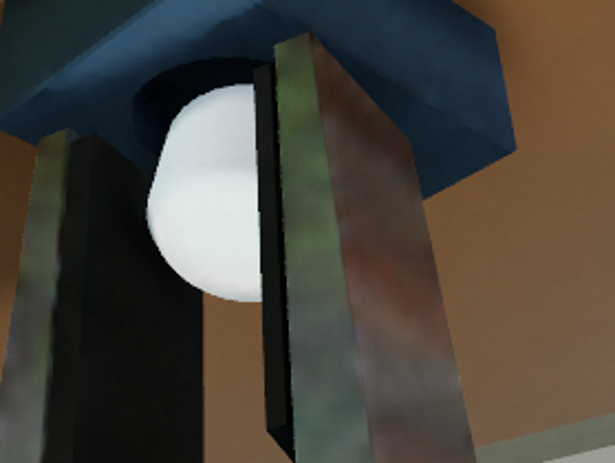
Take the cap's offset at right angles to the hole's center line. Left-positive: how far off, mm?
-3.5 mm
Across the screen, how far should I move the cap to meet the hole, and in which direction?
3.5 mm to the left
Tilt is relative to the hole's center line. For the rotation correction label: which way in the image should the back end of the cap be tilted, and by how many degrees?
Right, 9°
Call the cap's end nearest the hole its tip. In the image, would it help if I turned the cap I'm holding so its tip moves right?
No
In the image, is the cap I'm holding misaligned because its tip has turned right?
Yes
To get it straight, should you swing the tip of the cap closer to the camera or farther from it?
closer
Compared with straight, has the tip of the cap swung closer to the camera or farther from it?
farther
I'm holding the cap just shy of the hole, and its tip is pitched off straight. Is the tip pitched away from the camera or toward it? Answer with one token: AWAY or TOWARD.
AWAY
